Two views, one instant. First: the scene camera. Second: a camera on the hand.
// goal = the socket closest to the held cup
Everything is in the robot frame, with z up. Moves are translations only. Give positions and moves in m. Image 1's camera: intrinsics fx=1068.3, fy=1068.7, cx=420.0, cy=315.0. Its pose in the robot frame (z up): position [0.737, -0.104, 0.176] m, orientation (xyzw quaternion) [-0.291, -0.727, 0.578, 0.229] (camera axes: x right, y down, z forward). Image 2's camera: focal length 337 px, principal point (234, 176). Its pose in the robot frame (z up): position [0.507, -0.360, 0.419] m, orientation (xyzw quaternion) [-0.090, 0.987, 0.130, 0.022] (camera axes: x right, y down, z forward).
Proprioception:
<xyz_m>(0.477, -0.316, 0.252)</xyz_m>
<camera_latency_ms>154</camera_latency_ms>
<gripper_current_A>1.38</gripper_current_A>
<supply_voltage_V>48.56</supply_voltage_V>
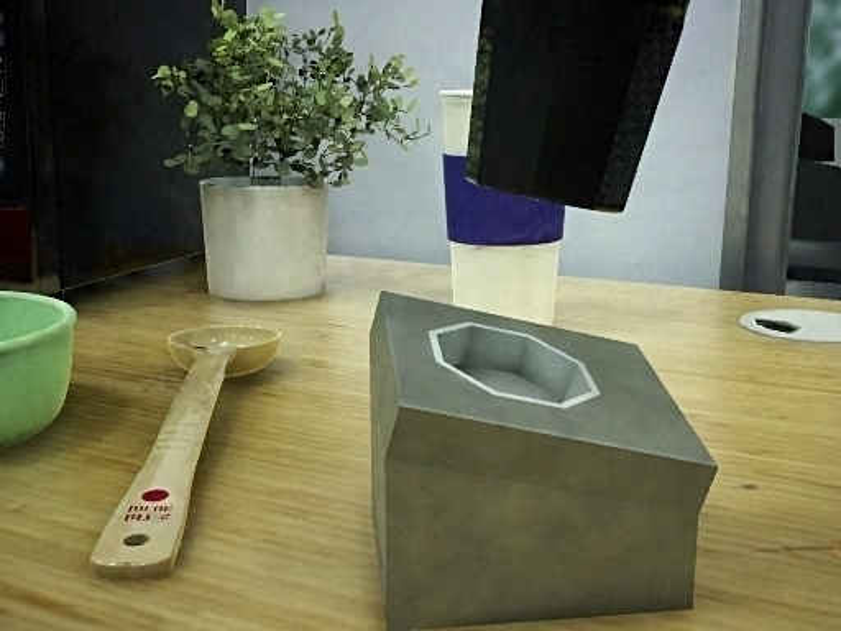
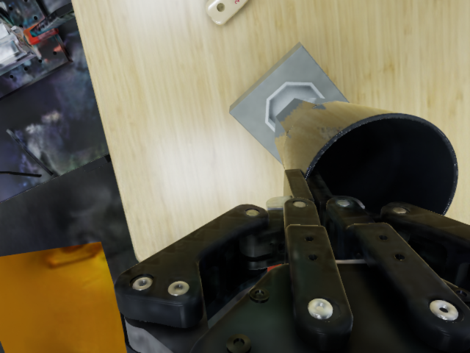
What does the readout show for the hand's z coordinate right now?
0.252 m
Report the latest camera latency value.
154 ms
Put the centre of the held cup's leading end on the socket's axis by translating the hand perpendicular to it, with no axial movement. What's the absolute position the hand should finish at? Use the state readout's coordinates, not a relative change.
(0.475, -0.308, 0.250)
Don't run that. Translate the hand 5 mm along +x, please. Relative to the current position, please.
(0.005, 0.000, 0.000)
